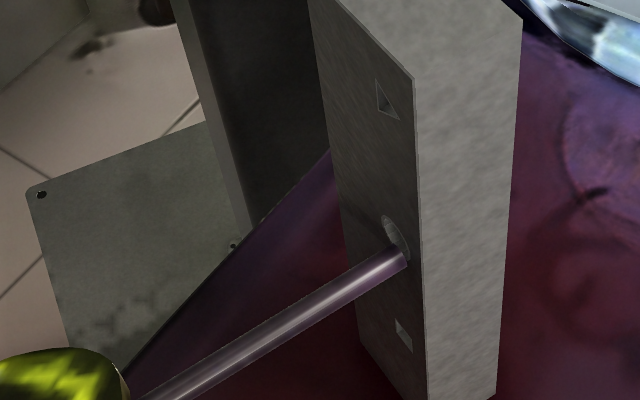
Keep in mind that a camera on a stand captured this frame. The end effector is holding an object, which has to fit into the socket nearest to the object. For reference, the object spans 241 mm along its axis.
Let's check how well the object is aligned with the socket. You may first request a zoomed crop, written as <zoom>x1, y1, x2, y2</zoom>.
<zoom>300, 180, 430, 310</zoom>
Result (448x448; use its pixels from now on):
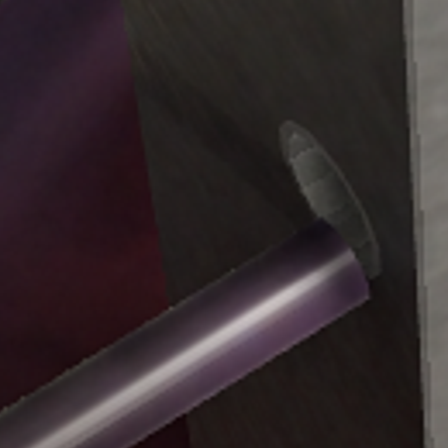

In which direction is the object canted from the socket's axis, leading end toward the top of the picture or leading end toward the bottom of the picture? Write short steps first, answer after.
Leading end at (343,258)
20 mm back along its center line: (143,389)
If it were straight, that would be at (137,379)
The difference has a component of 12.0 px toward the bottom of the picture
At about 12.45 px/mm, that's 12.0 / 12.45 = 1.0 mm
Its rear end leans asin(1.0 / 20) = 3° that way, so its leading end points toward the top of the picture
Answer: up

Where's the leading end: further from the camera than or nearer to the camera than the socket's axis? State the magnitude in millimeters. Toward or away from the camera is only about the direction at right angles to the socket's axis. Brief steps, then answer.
Leading end at (343,258), socket at (329,199)
Gap along the axis ≈ 1.1 mm
Pushed straight in, it lands at (354,251)
Its miss has a component of 4.9 px further from the camera
Scale that way ≈ 3.43 px/mm
Offset = 4.9 / 3.43 = 1.4 mm
Answer: further, 1.4 mm

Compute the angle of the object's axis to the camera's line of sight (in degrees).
74°

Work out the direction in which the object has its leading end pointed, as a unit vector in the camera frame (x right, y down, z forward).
[0.82, -0.52, 0.23]

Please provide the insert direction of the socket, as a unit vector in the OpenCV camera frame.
[0.85, -0.48, 0.24]
